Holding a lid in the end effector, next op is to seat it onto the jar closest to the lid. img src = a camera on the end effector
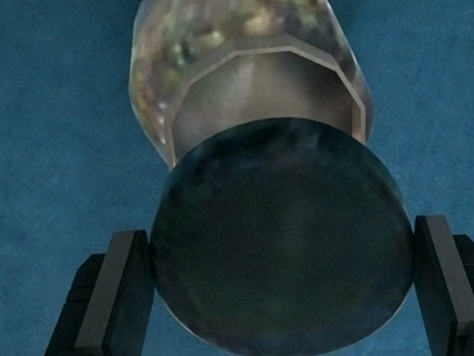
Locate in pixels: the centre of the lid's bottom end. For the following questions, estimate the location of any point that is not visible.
(286, 229)

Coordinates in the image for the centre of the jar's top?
(268, 142)

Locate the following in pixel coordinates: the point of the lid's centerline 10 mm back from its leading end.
(286, 255)

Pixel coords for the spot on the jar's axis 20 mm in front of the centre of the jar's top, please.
(277, 176)

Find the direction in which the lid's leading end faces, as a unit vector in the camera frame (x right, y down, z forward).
[-0.10, -0.48, 0.87]

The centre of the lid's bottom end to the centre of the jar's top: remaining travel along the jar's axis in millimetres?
32 mm

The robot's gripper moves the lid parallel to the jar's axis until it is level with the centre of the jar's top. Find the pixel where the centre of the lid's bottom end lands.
(270, 167)

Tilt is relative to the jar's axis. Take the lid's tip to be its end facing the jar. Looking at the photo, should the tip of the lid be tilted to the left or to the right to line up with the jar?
To the left.

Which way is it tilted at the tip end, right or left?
right

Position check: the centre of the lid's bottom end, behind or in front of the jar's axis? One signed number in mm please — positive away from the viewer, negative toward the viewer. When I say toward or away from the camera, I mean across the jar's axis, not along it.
9

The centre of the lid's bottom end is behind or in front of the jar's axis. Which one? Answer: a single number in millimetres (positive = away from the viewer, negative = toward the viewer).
9

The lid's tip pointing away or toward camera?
toward
